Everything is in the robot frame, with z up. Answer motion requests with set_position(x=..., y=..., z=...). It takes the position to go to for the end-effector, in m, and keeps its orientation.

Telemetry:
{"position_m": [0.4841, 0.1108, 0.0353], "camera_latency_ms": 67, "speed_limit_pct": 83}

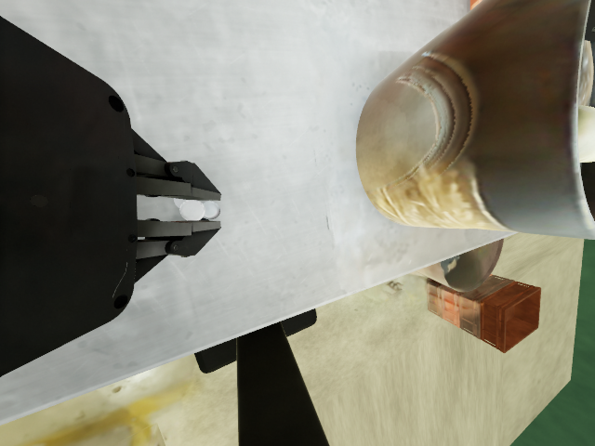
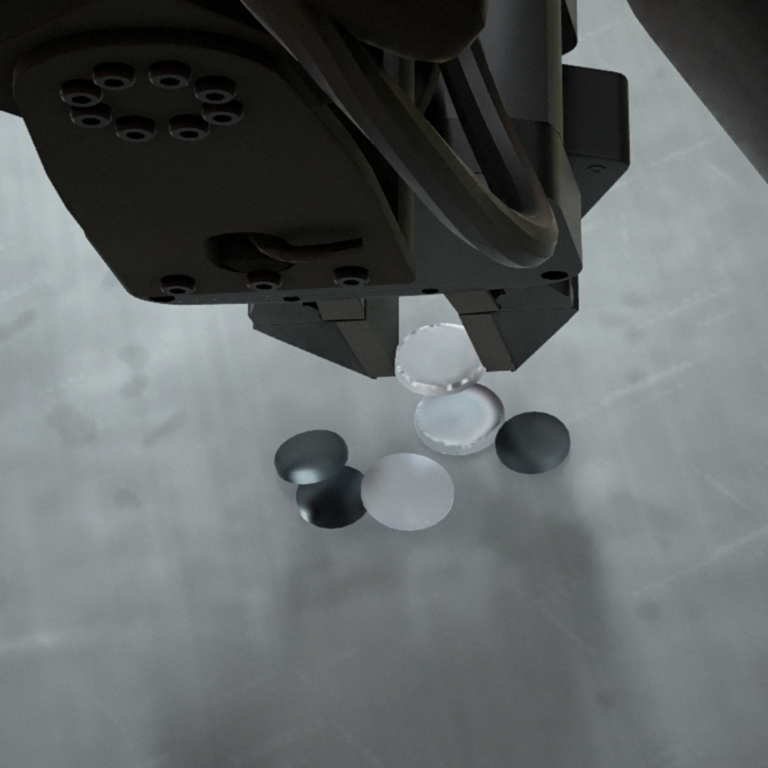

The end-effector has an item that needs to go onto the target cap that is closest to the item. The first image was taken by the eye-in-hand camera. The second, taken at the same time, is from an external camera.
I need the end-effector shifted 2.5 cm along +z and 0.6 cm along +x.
set_position(x=0.4901, y=0.1108, z=0.0603)
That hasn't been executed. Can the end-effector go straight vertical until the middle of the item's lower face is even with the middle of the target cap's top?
set_position(x=0.4841, y=0.1108, z=0.0084)
